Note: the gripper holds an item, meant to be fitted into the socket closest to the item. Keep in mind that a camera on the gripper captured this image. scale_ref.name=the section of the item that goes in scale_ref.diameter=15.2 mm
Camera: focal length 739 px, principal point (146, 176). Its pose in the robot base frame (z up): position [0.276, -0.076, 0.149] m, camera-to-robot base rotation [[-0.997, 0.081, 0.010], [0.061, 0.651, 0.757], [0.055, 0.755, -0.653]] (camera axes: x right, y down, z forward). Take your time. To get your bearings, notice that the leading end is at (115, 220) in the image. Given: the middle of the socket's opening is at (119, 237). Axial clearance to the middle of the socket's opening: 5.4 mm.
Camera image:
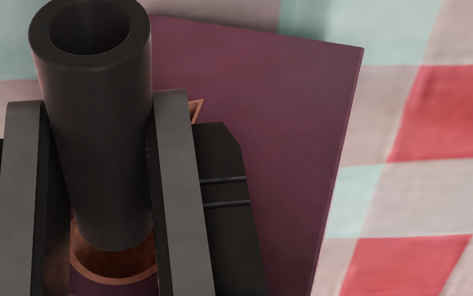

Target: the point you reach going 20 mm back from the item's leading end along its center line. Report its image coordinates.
(105, 147)

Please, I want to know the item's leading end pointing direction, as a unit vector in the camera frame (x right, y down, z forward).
[0.05, 0.62, 0.79]

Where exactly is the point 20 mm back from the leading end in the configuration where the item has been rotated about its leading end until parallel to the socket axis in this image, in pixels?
(104, 143)

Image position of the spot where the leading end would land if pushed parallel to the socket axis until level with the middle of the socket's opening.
(118, 238)

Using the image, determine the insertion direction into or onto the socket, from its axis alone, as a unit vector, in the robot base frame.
[0.00, 1.00, 0.00]

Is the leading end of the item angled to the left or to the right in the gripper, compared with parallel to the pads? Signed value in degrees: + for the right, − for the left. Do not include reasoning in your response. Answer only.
0

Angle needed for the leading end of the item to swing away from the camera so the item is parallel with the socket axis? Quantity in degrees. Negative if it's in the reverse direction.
-3

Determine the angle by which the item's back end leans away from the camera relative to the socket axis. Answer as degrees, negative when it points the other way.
-3

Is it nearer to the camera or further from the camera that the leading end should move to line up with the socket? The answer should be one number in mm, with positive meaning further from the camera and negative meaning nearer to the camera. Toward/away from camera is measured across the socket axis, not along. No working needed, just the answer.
+0.1

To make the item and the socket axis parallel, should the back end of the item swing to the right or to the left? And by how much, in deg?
1° left

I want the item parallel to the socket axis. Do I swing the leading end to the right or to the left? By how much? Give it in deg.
1° right
